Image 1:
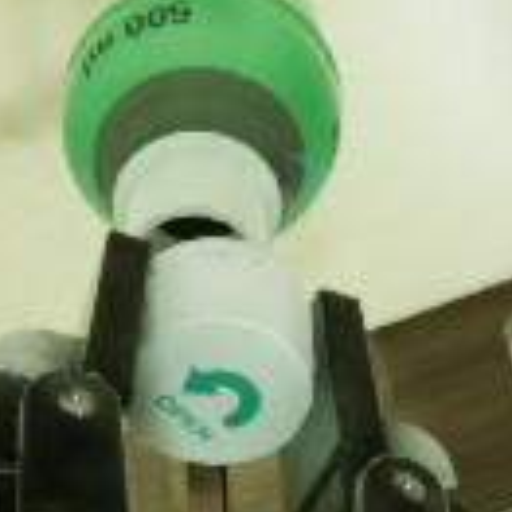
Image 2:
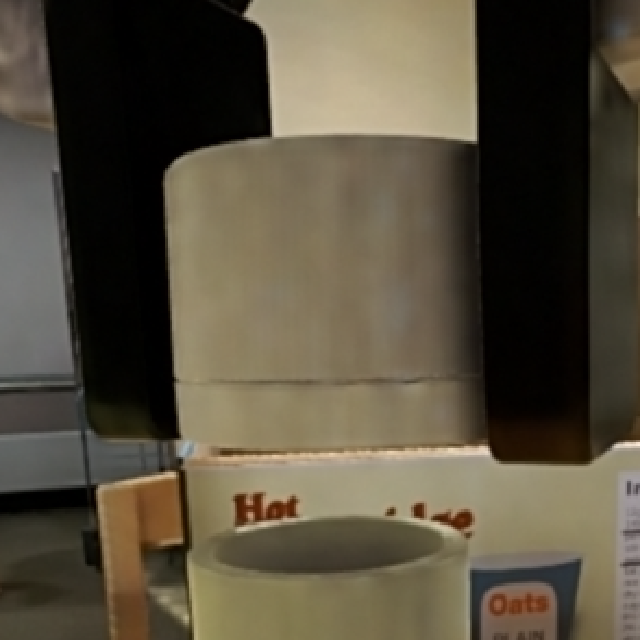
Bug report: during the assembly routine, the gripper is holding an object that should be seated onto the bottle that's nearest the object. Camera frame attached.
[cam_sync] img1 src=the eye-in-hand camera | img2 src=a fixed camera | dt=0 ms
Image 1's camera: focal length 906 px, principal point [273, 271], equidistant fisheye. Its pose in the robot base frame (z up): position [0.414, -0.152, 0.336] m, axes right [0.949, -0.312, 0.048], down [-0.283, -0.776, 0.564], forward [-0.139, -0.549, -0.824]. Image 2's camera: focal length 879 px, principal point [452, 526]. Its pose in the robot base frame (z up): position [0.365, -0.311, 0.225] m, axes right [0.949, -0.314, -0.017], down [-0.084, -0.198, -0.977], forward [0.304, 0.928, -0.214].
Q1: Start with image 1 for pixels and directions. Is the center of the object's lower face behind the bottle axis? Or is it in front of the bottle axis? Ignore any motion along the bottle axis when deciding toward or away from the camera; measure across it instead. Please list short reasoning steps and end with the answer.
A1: Image 1: leading end at [216, 314], bottle at [193, 268]
Image 2: leading end at [366, 427], bottle at [330, 541]
Let g be the gap along the axis, d the offset away from image 1's camera, and s the offset to the right in image 1
s ≈ 4.1 mm
In image 1 it looks 7.6 mm out along the axis: 0.56 g + 0.83 d - 0.02 s = 7.6
In image 2 it looks 9.7 mm out along the axis: 0.97 g - 0.22 d - 0.05 s = 9.7
Solving: g = 10.7 mm, d = 2.1 mm
Answer: behind

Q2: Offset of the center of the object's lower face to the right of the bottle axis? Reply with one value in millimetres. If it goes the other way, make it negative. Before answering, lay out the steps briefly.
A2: Leading end at [216, 314], bottle at [193, 268]
Gap along the axis ≈ 10.6 mm
Pushed straight on, it lands at [216, 278]
Its miss has a component of 23.3 px to the right
Scale that way ≈ 5.74 px/mm
Offset = 23.3 / 5.74 = 4.1 mm
Answer: +4.1

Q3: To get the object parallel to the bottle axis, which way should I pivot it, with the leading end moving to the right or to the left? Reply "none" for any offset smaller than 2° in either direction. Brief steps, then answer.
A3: Leading end at [216, 314]
20 mm back along its center line: [215, 396]
If it were straight, that would be at [216, 395]
The difference has a component of 0.9 px to the left
At about 6.76 px/mm, that's 0.9 / 6.76 = 0.1 mm
Its tail end leans asin(0.1 / 20) = 0° that way
Answer: none

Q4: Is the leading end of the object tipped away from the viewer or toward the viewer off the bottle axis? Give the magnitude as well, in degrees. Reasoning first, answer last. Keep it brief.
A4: Leading end at [216, 314]
20 mm back along its center line: [215, 396]
If it were straight, that would be at [216, 395]
The difference has a component of 0.5 px away from the viewer
At about 4.95 px/mm, that's 0.5 / 4.95 = 0.1 mm
Its tail end leans asin(0.1 / 20) = 0° that way
Answer: 0°
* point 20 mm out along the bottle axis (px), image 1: [190, 339]
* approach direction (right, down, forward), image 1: [-0.05, -0.56, 0.82]
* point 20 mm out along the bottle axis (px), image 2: [319, 316]
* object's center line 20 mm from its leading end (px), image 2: [355, 180]
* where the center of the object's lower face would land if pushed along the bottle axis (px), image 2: [371, 547]

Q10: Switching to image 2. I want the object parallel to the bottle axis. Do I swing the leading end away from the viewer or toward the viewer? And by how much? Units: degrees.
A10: 0°
